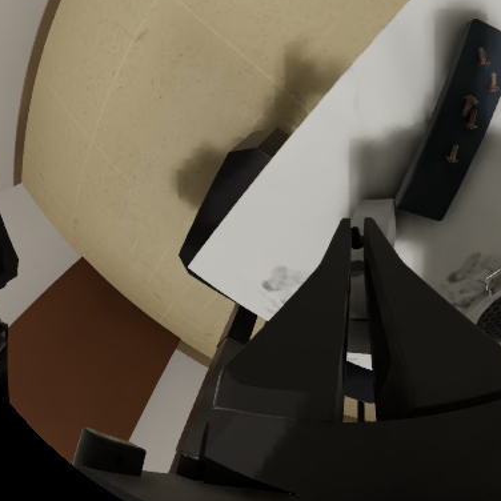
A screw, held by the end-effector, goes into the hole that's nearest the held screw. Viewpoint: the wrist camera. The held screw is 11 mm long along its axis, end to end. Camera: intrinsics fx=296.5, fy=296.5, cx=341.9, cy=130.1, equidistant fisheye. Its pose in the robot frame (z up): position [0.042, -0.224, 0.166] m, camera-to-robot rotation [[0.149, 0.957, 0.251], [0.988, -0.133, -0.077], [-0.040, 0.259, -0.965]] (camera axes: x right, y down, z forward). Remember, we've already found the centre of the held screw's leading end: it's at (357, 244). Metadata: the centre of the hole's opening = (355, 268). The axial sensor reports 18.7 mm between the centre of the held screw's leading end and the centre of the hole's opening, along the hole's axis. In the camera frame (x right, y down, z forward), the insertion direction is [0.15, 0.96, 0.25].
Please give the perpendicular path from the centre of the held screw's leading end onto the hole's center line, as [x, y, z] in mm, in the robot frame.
[0.0, -3.4, -6.9]
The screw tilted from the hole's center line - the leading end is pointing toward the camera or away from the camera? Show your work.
Leading end at (357, 244)
10 mm back along its center line: (354, 229)
If it were straight, that would be at (354, 223)
The difference has a component of 4.8 px toward the camera
At about 1.46 px/mm, that's 4.8 / 1.46 = 3.3 mm
Its tail end leans asin(3.3 / 10) = 19° that way, so its leading end points away from the camera
Final answer: Away
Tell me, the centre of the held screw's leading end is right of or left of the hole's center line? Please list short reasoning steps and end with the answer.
Leading end at (357, 244), hole at (355, 268)
Gap along the axis ≈ 18.7 mm
Pushed straight in, it lands at (363, 277)
Its miss has a component of 6.3 px right
Scale that way ≈ 2.32 px/mm
Offset = 6.3 / 2.32 = 2.7 mm
Final answer: Right
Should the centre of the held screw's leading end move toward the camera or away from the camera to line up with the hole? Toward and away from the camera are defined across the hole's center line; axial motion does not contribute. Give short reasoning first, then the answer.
Leading end at (357, 244), hole at (355, 268)
Gap along the axis ≈ 18.7 mm
Pushed straight in, it lands at (363, 277)
Its miss has a component of 10.8 px toward the camera
Scale that way ≈ 1.5 px/mm
Offset = 10.8 / 1.5 = 7.2 mm
Final answer: Away
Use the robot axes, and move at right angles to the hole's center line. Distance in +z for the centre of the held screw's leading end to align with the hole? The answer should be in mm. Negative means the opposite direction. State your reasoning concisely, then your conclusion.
Move right ≈ -2.7 mm, along [0.00, 0.99, -0.10]
Move away from the camera ≈ 7.2 mm, along [0.00, -0.10, -0.99]
z: -2.7 × -0.1 + 7.2 × -0.99 = -6.9 mm
Final answer: -6.9
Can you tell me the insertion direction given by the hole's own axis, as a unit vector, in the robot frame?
[1.00, 0.00, 0.00]
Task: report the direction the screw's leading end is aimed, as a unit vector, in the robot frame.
[0.94, -0.01, -0.33]
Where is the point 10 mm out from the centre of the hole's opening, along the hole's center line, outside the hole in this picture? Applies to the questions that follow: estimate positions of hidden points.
(352, 251)
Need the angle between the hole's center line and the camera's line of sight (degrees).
49°
